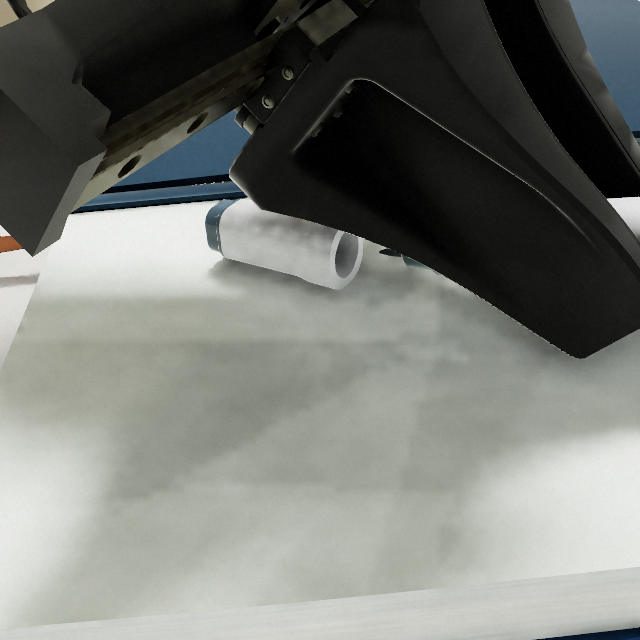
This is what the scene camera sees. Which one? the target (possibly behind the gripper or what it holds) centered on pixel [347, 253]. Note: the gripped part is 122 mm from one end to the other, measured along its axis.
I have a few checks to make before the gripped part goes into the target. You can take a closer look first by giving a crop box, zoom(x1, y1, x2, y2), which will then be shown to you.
zoom(290, 190, 410, 310)
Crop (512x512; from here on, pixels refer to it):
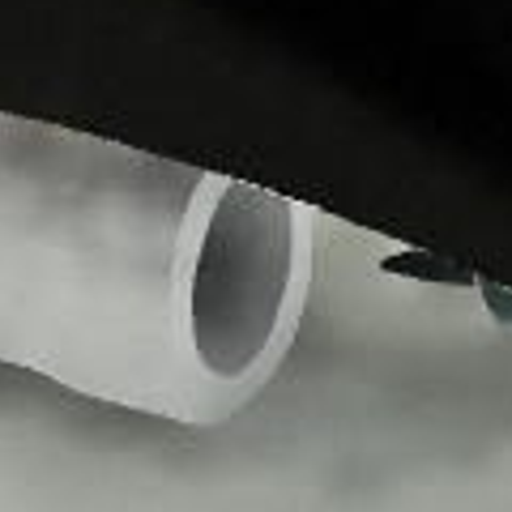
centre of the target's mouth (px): (243, 272)
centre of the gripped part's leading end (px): (383, 264)
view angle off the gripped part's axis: 59°
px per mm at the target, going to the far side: 8.1
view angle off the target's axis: 64°
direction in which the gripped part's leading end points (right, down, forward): [-0.82, -0.02, 0.58]
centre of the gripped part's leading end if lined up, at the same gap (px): (389, 305)
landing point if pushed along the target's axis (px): (235, 232)
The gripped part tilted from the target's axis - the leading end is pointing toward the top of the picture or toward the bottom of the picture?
down
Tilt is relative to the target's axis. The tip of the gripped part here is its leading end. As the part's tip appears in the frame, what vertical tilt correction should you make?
Tip tilted up
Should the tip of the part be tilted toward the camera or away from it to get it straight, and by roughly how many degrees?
Toward the camera, 8°
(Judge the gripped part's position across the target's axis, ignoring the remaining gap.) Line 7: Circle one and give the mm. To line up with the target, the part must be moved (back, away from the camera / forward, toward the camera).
Back, away from the camera, 2.0 mm
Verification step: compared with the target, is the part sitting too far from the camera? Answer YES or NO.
NO
